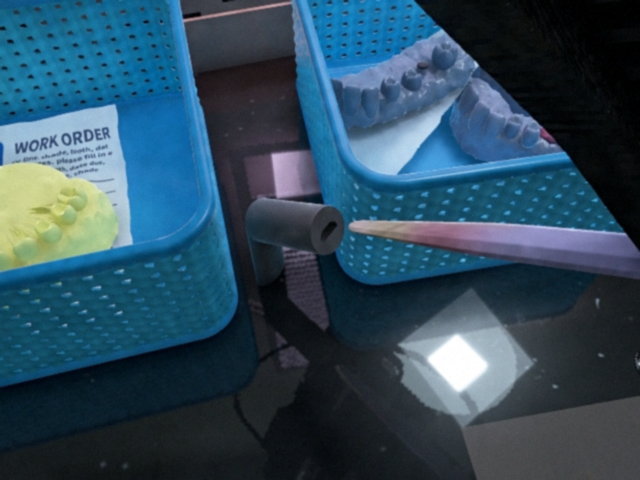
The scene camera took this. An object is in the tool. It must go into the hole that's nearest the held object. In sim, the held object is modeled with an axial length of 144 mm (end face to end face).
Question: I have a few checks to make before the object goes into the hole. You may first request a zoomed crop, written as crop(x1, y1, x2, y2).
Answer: crop(290, 150, 450, 310)
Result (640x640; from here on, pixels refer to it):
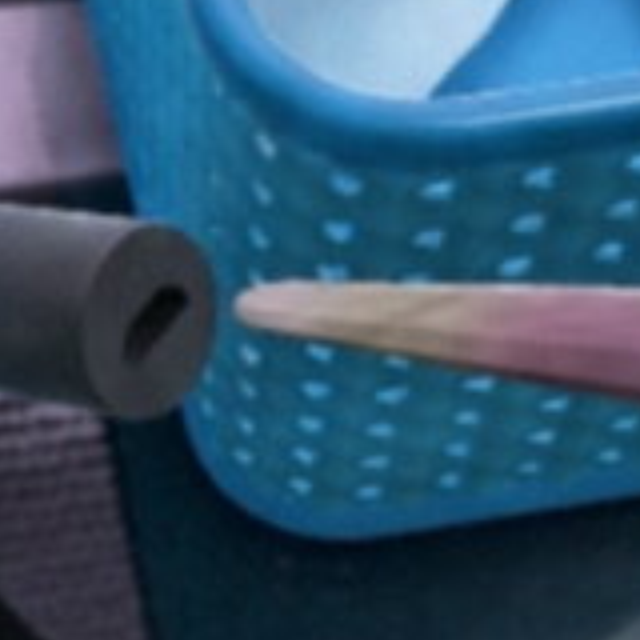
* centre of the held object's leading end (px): [240, 300]
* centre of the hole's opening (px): [152, 322]
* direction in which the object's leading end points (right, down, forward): [-0.70, -0.10, 0.71]
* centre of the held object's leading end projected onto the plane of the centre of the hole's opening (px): [141, 286]
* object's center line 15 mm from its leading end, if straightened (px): [419, 326]
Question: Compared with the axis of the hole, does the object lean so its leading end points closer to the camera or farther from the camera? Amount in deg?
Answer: 1° farther
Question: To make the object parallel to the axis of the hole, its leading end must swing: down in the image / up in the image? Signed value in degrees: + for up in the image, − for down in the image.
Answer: +1
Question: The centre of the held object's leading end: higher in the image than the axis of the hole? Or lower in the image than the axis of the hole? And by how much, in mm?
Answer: 2.4 mm higher
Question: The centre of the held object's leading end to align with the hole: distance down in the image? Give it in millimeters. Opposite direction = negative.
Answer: +2.4
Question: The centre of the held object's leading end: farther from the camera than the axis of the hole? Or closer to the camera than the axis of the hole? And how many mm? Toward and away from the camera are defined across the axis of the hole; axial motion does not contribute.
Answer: 1.7 mm closer
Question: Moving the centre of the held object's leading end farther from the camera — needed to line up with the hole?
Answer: yes
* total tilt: 2°
